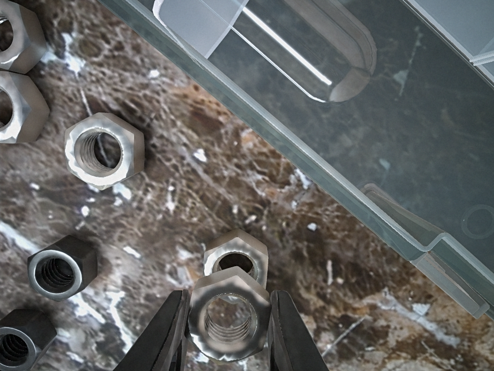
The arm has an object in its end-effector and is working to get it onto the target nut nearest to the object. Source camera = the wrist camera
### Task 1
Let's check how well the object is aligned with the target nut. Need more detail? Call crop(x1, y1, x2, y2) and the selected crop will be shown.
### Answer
crop(120, 200, 290, 370)
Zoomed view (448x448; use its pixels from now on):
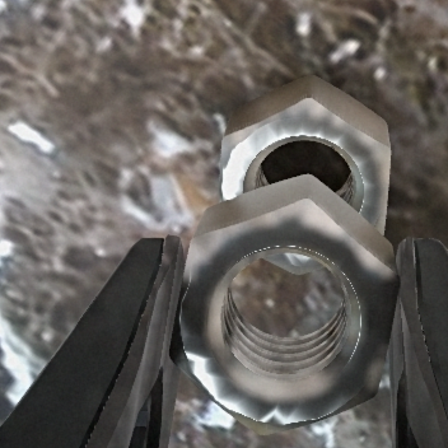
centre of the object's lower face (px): [288, 277]
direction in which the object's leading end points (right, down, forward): [-0.02, -0.02, 1.00]
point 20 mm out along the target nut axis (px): [295, 272]
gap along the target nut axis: 14 mm
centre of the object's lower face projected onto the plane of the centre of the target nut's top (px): [294, 222]
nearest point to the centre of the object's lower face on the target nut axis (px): [298, 243]
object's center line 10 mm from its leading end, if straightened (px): [283, 327]
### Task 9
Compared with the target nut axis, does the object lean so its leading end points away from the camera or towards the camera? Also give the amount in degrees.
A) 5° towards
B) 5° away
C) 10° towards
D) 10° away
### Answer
D
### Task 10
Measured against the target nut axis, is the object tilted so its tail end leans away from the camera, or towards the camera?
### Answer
towards
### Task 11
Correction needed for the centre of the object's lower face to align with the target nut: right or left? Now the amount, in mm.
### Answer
right, 1 mm
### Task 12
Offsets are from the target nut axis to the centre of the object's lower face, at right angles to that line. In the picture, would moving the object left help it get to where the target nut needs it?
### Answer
No
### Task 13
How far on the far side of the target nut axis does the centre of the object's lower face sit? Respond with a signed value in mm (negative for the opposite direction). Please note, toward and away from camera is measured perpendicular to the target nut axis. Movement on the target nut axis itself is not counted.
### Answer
5
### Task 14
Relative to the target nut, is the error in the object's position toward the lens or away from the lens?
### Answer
Away from the lens
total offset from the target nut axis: 5 mm
